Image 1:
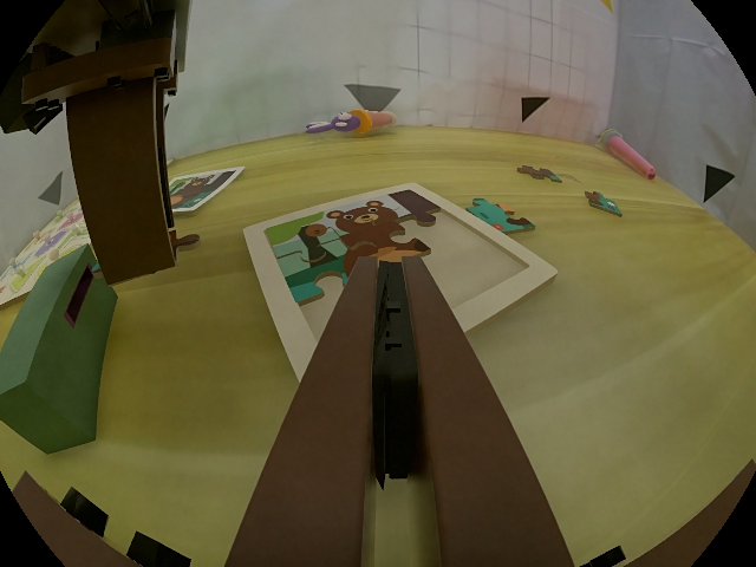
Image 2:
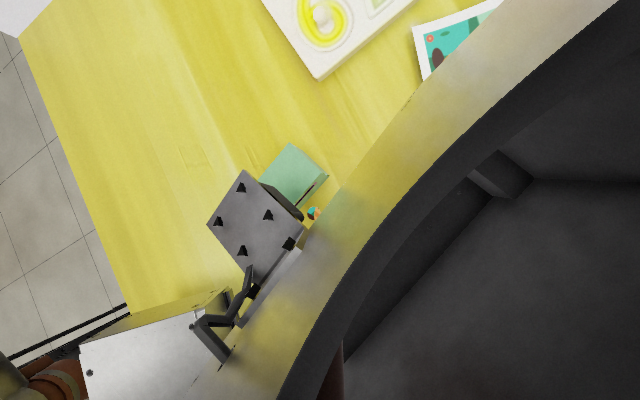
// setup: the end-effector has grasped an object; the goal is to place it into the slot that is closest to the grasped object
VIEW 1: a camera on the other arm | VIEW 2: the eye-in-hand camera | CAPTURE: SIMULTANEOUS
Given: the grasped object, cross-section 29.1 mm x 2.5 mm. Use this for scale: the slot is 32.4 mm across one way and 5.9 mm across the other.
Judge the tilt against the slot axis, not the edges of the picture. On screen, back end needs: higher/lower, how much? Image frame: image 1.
Higher, 6.2°

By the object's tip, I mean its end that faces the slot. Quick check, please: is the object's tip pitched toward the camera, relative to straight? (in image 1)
Yes

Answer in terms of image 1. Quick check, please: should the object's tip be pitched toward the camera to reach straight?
No

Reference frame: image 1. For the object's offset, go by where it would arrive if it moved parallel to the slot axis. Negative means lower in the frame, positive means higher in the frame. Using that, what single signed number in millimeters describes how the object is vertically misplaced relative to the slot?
+5.0 mm

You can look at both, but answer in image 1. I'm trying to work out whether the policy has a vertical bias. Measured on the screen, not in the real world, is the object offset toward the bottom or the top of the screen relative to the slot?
Top

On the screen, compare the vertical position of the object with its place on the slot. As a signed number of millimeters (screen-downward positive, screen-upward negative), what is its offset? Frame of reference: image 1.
-5.0 mm
